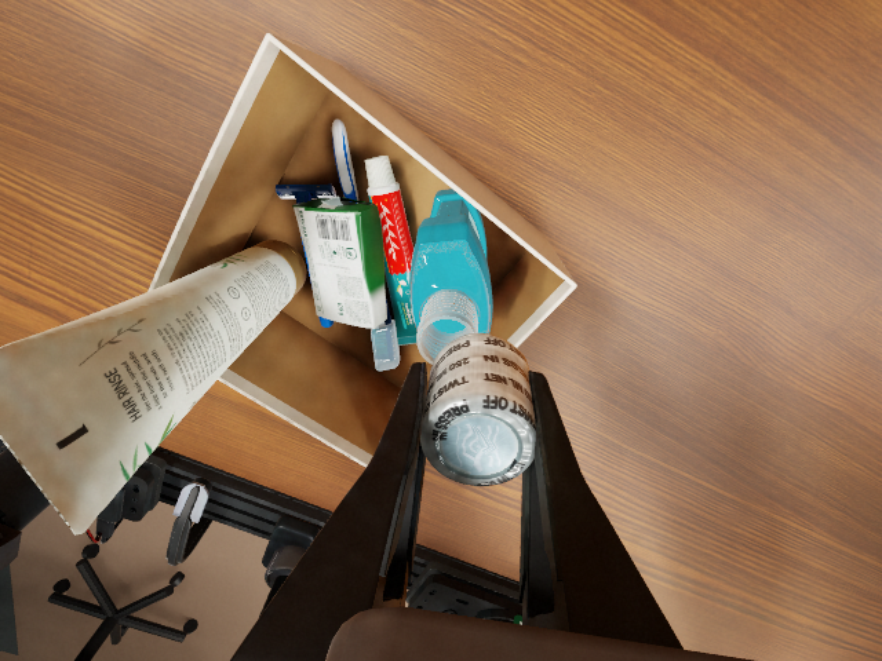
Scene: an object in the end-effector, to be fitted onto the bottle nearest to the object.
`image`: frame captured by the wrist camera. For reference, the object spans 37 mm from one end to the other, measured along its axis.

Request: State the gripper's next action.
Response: Shift the object 12.6 mm to the left and 2.1 mm away from the viewer. Then guide it straight on.

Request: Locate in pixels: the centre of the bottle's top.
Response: x=446, y=343

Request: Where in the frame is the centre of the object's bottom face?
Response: x=479, y=371

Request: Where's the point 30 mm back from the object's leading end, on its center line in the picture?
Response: x=478, y=430

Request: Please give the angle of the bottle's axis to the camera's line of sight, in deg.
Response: 29°

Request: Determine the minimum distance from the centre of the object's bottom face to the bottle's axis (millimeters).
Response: 12.8 mm
